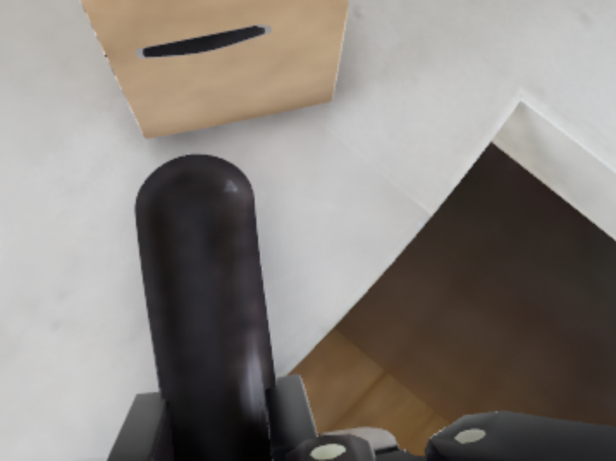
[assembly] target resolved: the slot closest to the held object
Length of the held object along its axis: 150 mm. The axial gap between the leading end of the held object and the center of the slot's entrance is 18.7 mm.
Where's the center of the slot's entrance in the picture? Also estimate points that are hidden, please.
(204, 44)
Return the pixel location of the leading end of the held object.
(187, 157)
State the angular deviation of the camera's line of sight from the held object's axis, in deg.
65.7
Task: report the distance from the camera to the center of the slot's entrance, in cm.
14.3 cm
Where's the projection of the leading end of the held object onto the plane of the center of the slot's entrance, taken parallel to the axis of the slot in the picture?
(174, 81)
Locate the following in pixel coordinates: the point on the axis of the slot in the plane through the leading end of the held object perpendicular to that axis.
(220, 124)
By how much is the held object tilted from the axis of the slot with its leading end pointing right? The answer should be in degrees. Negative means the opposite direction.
1.0
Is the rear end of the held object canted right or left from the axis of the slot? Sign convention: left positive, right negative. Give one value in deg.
1.0
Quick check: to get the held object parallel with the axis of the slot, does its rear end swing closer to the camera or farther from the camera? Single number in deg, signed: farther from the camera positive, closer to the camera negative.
4.3
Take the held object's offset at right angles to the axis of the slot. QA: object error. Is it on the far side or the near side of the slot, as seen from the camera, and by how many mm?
Far side, 15 mm
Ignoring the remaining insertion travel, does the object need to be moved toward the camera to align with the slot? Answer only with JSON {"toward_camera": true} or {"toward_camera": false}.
{"toward_camera": true}
